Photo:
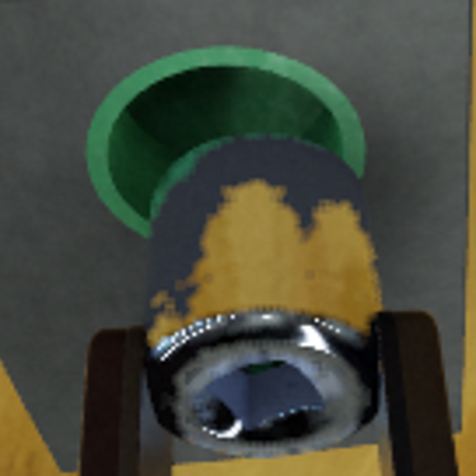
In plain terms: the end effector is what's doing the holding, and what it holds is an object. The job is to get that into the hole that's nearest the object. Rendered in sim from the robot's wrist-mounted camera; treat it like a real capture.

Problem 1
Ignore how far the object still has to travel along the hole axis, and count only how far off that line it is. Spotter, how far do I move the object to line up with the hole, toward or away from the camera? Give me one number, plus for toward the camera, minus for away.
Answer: +2 mm
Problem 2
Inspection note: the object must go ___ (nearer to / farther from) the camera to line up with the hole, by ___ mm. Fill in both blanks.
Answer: Nearer to, 2 mm
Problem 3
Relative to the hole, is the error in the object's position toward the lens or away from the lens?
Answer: Away from the lens
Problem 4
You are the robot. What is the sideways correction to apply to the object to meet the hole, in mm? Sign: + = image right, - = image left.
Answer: -4 mm
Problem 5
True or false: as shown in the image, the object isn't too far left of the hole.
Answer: True
